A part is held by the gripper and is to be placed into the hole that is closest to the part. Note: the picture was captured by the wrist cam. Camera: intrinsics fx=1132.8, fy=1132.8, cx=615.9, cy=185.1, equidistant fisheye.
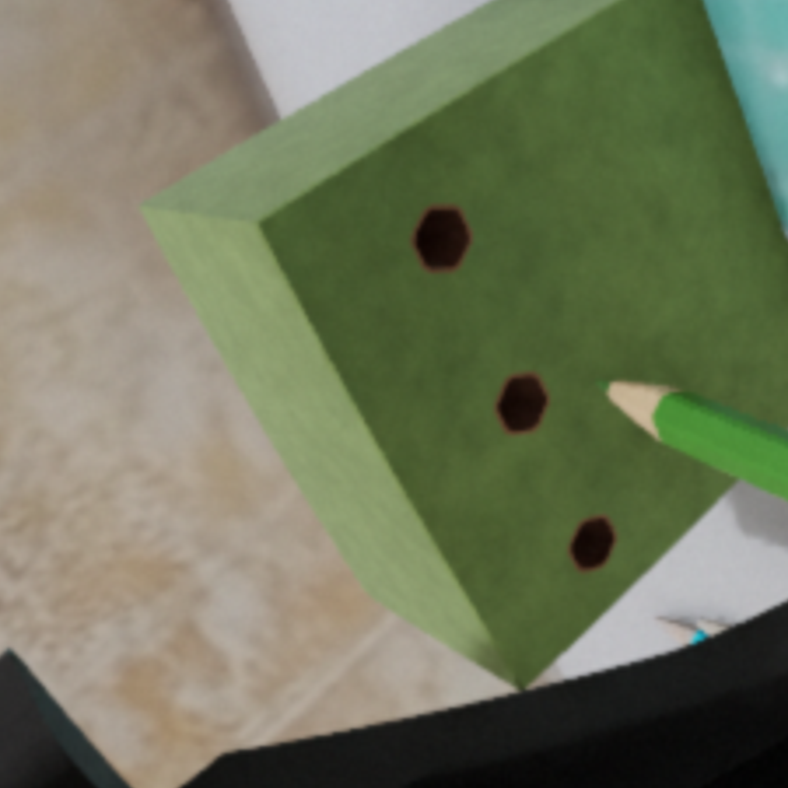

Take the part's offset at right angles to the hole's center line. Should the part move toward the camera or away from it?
toward
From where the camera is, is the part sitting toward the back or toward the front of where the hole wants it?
back
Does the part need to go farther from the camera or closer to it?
Closer to the camera, by 6.3 mm.
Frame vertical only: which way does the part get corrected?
Toward the bottom
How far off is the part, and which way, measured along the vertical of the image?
6.1 mm toward the top
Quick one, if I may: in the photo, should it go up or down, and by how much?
Down, 6.1 mm
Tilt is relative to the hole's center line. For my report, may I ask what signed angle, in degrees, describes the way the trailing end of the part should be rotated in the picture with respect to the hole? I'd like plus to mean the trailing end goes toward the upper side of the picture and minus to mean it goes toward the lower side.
+6°
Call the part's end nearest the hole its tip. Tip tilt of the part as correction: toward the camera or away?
As correction, the tip should be tilted 7° toward the camera.
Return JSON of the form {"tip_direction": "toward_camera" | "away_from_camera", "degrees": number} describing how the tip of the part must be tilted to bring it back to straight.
{"tip_direction": "toward_camera", "degrees": 7}
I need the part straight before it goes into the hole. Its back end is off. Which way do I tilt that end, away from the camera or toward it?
Away from the camera.
